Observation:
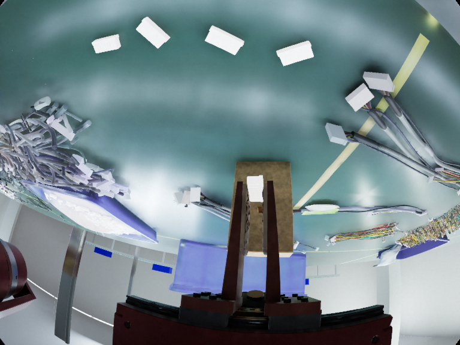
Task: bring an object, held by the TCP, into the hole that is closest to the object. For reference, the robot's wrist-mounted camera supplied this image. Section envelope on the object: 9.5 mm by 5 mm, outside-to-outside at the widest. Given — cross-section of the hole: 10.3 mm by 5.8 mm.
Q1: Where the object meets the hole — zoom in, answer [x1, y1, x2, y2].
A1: [200, 150, 300, 250]
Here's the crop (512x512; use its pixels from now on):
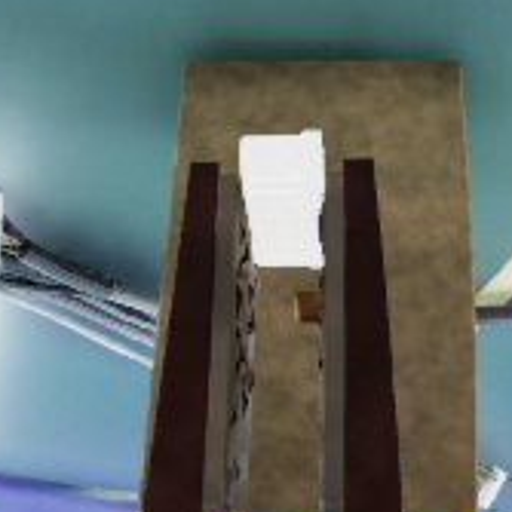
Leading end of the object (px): (290, 253)
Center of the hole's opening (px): (325, 307)
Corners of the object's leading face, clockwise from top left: (254, 239), (326, 237), (327, 268), (253, 270)
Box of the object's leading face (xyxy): [253, 237, 327, 270]
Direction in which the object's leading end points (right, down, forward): [0.16, 0.70, 0.70]
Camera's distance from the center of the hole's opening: 17.1 cm
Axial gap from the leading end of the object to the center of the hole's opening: 41 mm
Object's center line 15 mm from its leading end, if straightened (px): (284, 200)
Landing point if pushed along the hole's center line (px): (300, 354)
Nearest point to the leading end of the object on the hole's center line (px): (322, 196)

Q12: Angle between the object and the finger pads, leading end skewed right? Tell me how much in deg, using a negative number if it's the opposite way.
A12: 0

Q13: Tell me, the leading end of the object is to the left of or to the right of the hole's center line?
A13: Left

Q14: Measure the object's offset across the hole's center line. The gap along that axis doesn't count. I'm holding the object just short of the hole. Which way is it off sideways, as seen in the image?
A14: Left.

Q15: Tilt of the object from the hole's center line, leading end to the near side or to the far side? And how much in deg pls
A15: 12 deg to the near side

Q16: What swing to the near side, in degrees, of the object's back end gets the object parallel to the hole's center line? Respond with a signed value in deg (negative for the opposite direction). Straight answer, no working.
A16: +12

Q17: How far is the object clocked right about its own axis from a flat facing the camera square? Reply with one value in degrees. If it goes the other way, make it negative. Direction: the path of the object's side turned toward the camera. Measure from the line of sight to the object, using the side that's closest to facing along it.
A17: -4

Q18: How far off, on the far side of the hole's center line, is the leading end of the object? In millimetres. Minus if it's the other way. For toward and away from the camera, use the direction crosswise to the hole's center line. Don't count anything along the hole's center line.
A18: -8
